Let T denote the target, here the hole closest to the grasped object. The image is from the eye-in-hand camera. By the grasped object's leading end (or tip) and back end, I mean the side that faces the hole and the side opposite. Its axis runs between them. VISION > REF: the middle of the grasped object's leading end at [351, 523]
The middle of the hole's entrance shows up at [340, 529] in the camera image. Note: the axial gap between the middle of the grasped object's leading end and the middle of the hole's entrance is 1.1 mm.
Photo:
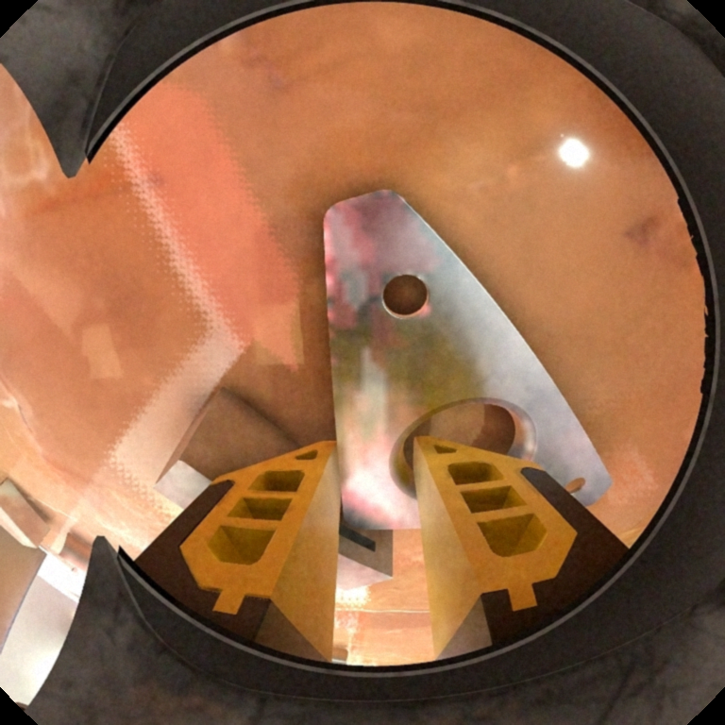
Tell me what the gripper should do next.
Swing the grasped object's back end 4° down in the image, pivoting on its leading end. Shift the grasped object 6 mm towards the camera. Then slide it straight in.
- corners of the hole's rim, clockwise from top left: [300, 500], [375, 542], [375, 552], [298, 511]
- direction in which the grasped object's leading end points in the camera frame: [-0.70, 0.61, 0.37]
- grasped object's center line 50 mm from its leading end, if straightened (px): [476, 462]
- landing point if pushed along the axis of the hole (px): [349, 524]
